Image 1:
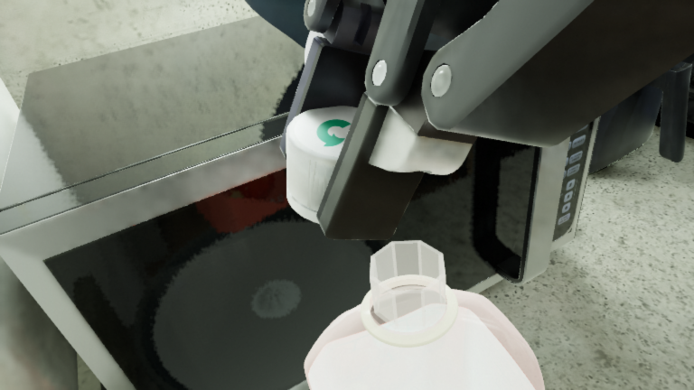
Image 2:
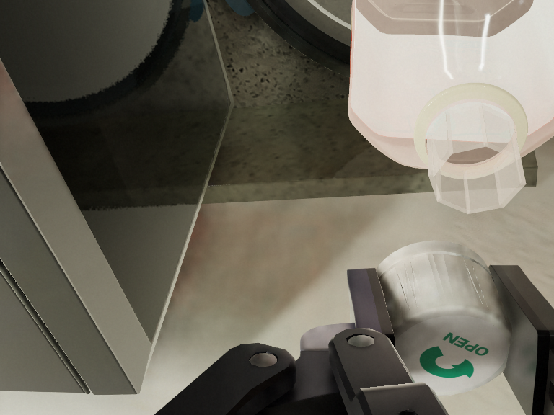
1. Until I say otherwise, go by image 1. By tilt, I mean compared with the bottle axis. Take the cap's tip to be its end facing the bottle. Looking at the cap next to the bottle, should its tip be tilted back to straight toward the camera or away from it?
Its tip should be tilted back toward the camera.
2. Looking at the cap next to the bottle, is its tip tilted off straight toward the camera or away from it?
Its tip is tilted off away from the camera.
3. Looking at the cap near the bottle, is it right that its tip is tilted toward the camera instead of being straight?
No
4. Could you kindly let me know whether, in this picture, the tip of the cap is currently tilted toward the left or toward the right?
The tip is tilted toward the left.
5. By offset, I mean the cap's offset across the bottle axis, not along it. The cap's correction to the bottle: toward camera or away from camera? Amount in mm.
Toward camera, 7 mm.
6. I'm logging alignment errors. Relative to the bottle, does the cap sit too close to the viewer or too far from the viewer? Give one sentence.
It sits too far from the viewer.
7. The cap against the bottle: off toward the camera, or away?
away
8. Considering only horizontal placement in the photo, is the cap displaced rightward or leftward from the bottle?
It's displaced leftward.
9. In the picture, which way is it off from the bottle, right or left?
left
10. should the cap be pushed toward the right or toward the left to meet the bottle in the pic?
toward the right
